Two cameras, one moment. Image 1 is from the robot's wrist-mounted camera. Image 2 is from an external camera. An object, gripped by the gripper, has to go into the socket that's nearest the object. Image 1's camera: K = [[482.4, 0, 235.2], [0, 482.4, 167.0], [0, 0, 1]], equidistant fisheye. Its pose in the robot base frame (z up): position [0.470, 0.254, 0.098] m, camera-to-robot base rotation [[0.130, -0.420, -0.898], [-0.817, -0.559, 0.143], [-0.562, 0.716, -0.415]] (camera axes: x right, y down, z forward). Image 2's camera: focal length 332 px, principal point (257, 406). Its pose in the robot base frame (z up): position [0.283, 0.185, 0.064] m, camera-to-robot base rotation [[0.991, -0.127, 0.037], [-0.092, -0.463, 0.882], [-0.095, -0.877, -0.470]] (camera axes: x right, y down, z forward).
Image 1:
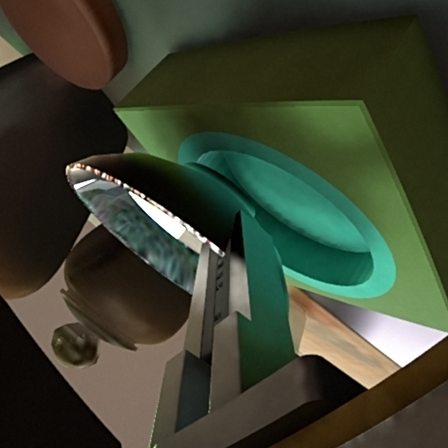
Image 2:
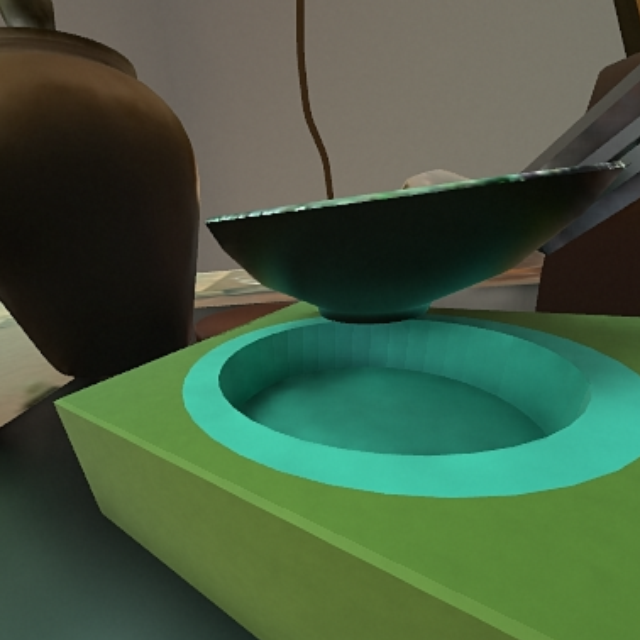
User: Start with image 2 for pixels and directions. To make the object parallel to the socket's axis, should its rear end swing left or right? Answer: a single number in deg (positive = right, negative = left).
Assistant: 1
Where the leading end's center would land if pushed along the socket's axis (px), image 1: (228, 178)
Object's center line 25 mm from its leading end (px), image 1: (174, 251)
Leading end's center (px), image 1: (218, 191)
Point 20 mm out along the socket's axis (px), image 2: (382, 265)
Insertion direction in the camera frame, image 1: [0.56, -0.72, 0.42]
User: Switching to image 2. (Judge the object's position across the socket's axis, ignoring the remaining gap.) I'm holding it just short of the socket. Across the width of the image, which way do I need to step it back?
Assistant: To the right.
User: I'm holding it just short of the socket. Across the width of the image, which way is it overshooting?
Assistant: To the left.
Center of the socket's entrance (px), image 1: (279, 225)
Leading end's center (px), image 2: (371, 308)
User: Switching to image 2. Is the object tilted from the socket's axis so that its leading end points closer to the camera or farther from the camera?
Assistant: Farther
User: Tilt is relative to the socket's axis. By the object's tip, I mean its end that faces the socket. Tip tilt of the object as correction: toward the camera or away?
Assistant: As correction, the tip should be tilted 2° toward the camera.
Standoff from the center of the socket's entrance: 5.9 mm
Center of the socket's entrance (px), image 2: (375, 359)
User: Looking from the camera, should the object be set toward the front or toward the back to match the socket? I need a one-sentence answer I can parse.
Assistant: It should be set toward the front.
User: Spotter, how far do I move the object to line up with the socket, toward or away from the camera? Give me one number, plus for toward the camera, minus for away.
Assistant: +24.4 mm
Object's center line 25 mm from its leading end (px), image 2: (377, 206)
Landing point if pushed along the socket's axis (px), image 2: (370, 329)
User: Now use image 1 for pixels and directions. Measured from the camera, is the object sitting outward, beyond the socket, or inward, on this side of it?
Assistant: Inward
